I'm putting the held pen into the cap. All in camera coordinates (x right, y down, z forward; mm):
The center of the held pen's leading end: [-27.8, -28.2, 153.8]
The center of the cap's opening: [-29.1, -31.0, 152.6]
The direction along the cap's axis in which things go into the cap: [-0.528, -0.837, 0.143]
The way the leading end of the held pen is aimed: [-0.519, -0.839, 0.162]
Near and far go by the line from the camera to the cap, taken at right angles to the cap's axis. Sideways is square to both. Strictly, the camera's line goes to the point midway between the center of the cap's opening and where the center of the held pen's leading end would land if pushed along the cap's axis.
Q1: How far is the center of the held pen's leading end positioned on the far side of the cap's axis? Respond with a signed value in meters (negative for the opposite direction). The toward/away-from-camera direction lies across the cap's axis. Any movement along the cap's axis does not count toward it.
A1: 0.0016
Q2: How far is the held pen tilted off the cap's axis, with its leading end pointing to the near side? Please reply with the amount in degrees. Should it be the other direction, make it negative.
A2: -1
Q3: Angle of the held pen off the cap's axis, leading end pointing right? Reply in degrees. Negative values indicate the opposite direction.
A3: 1
